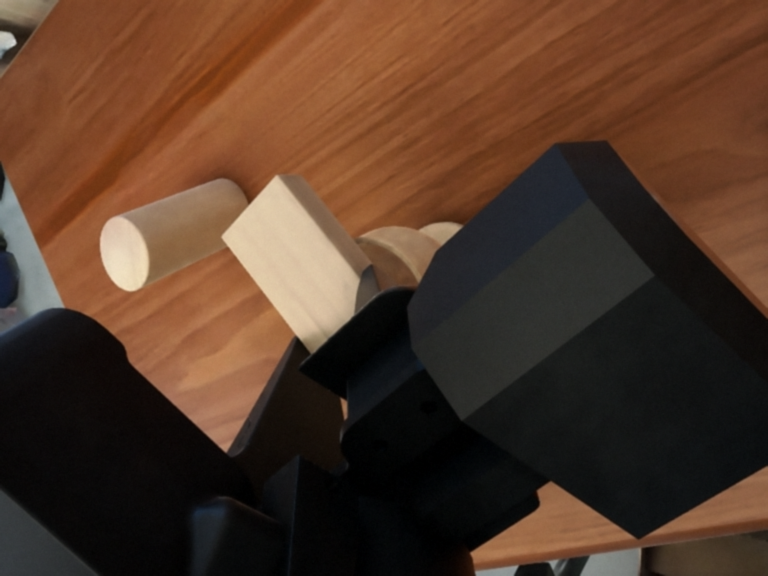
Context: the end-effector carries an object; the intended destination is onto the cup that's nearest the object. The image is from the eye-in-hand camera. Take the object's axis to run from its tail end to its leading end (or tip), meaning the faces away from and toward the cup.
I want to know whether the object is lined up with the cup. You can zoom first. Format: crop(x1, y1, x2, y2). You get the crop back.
crop(190, 130, 590, 530)
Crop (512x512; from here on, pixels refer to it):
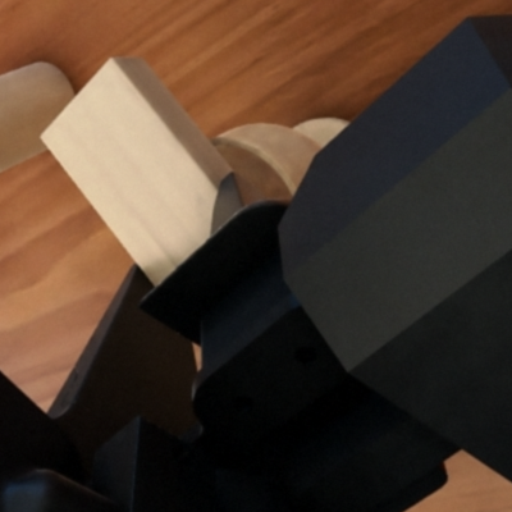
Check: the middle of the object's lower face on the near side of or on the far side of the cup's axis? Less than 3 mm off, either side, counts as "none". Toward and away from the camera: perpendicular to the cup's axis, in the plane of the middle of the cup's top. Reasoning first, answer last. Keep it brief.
Leading end at (214, 231), cup at (228, 227)
Gap along the axis ≈ 6.3 mm
Pushed straight on, it lands at (228, 225)
Its miss has a component of 0.9 px to the near side
Scale that way ≈ 3.14 px/mm
Offset = 0.9 / 3.14 = 0.3 mm
=> none
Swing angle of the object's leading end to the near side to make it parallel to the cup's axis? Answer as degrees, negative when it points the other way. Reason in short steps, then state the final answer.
If it were straight, the object would be seen about 38° from end-on
It's seen about 28° from end-on
Its tail end leans 38 - 28 = 10° to the near side, so its leading end points to the far side
=> 10
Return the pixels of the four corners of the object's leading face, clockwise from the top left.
(142, 55), (373, 342), (286, 408), (72, 131)
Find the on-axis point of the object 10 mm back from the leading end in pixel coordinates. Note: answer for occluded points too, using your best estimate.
(195, 238)
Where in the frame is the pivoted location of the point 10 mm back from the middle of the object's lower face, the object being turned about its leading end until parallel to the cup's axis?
(190, 241)
